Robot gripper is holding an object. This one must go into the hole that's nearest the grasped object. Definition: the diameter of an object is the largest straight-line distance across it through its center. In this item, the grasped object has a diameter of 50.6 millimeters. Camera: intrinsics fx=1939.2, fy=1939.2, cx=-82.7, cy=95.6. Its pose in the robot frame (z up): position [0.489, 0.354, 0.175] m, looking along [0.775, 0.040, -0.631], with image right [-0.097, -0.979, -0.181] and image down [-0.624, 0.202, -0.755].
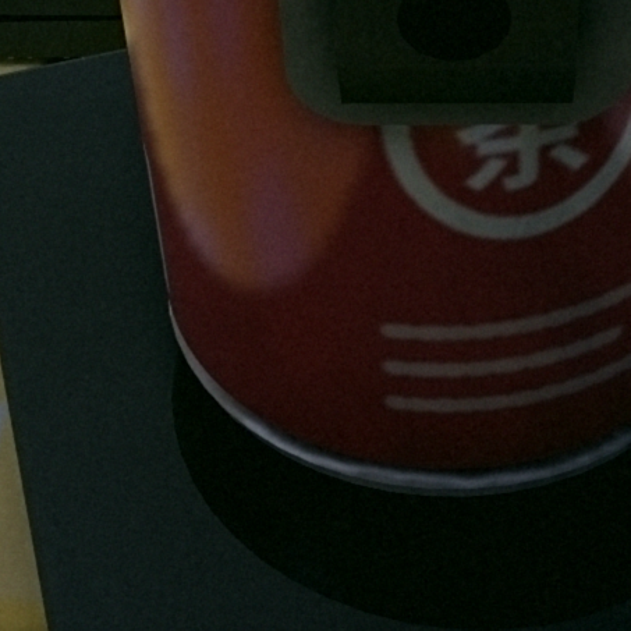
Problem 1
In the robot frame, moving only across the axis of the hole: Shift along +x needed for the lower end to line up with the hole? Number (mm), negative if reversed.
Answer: -11.2
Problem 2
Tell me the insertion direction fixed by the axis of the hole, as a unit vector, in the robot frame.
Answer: [0.00, 0.00, -1.00]
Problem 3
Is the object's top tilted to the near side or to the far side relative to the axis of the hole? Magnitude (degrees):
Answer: 0°
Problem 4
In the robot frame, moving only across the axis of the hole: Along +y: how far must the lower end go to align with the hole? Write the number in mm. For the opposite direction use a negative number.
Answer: 1.8
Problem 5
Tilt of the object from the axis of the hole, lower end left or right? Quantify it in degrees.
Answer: right, 1°
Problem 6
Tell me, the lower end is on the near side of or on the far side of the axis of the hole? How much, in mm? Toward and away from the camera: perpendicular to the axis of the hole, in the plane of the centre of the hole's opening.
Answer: far side, 11.2 mm
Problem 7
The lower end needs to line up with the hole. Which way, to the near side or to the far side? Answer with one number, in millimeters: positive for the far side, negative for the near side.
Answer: -11.2
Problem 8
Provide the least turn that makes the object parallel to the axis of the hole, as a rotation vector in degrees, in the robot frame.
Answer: [1, 0, 0]
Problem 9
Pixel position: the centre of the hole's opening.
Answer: [456, 386]
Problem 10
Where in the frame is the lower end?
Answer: [437, 286]
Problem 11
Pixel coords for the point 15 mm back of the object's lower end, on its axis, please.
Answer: [434, 171]
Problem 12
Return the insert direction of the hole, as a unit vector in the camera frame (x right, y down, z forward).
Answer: [0.18, 0.75, 0.63]
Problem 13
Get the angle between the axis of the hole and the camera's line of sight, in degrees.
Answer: 41°
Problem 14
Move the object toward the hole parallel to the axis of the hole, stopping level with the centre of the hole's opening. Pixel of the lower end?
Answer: [438, 295]
